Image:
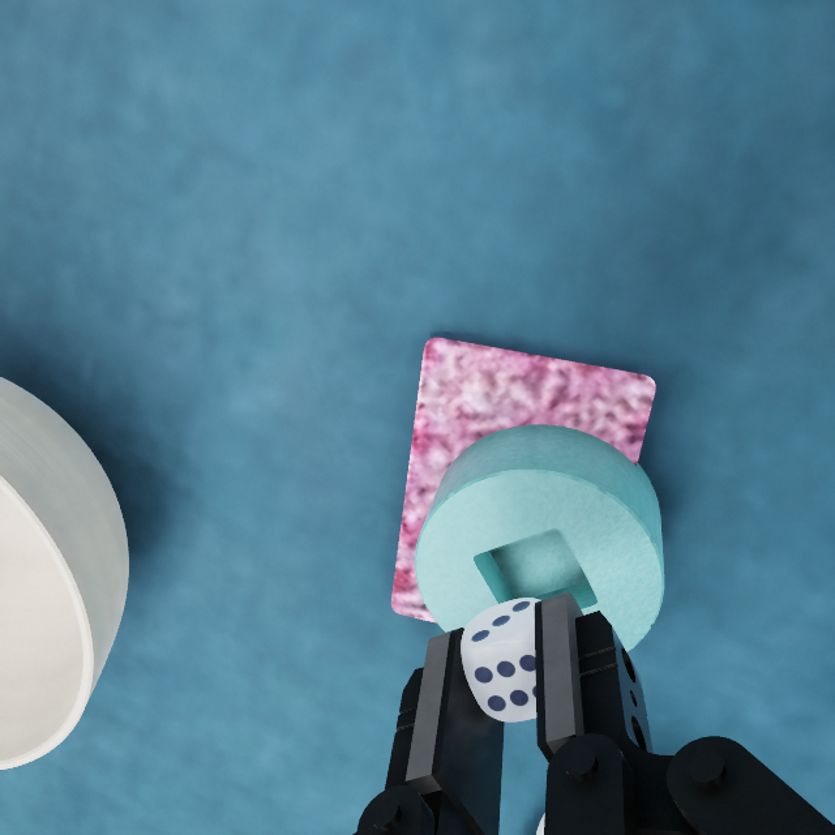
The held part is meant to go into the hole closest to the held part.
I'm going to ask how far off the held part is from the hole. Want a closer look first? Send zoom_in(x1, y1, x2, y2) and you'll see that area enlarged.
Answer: zoom_in(340, 440, 670, 770)
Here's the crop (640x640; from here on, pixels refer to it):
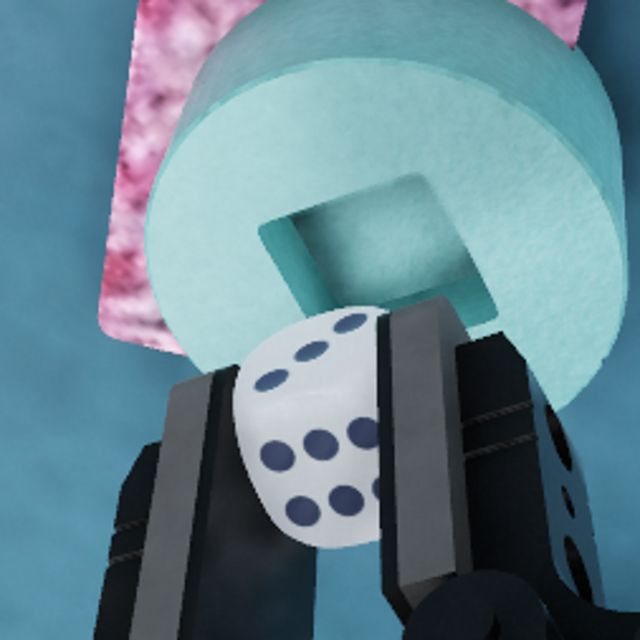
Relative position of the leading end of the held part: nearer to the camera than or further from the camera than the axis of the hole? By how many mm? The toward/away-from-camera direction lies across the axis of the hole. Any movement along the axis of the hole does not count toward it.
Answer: 0 mm
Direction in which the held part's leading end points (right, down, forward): [0.20, -0.28, 0.94]
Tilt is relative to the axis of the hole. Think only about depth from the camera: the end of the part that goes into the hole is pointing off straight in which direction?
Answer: Away from the camera
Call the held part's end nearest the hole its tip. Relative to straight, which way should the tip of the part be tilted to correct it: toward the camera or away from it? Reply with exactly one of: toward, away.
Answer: toward
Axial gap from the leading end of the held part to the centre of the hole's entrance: 20 mm
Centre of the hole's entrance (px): [377, 271]
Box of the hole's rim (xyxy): [252, 168, 504, 367]
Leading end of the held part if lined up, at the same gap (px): [360, 381]
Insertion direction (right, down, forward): [0.22, -0.42, 0.88]
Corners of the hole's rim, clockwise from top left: [252, 226], [423, 168], [504, 317], [335, 367]
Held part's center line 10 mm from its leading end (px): [343, 429]
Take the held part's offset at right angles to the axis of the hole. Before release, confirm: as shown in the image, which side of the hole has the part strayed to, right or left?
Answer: Left
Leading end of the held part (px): [351, 379]
